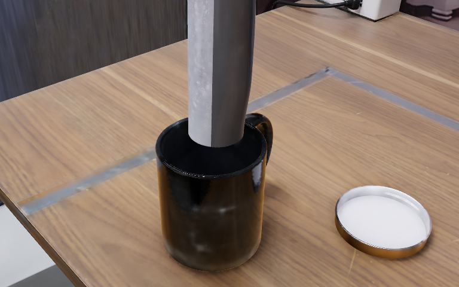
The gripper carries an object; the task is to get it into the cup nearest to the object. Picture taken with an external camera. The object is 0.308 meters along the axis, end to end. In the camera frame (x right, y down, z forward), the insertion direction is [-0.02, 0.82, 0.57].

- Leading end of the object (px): [215, 133]
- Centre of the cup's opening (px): [211, 142]
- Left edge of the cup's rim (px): [159, 142]
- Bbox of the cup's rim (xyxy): [159, 115, 262, 174]
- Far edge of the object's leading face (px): [215, 118]
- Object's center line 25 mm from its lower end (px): [216, 106]
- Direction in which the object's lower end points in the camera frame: [-0.04, 0.84, 0.55]
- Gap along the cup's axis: 4.8 mm
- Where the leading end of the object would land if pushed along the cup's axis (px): [215, 137]
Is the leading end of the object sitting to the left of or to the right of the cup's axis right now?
Right
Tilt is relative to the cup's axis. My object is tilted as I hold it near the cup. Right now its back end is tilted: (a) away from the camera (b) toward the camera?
a
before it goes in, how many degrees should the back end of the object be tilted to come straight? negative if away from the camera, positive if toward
+1.6°
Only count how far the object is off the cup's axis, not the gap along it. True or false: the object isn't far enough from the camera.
False
